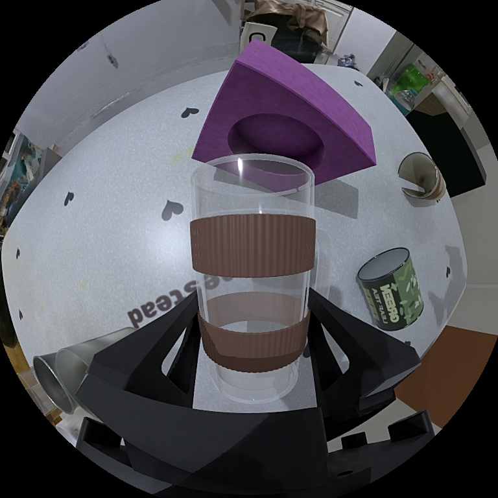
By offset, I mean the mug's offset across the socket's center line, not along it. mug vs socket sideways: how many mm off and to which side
10.6 mm, left

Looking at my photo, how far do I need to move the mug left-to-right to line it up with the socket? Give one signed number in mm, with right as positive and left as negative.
+10.6 mm

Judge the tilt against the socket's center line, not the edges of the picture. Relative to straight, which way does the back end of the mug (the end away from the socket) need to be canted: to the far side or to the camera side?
Camera side

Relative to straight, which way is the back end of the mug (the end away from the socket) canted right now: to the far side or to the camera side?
Far side

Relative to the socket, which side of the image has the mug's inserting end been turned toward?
Left

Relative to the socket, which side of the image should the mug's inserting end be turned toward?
Right

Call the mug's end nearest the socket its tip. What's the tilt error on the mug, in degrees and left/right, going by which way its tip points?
14° left

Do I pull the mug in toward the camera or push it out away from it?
Push it out away from the camera, 20.8 mm.

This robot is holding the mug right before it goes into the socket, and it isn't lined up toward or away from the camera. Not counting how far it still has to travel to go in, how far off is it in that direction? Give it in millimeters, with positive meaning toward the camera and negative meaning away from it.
+20.8 mm

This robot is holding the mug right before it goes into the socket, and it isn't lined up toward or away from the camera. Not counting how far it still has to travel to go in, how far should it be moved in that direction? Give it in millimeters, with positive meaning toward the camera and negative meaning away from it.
-20.8 mm
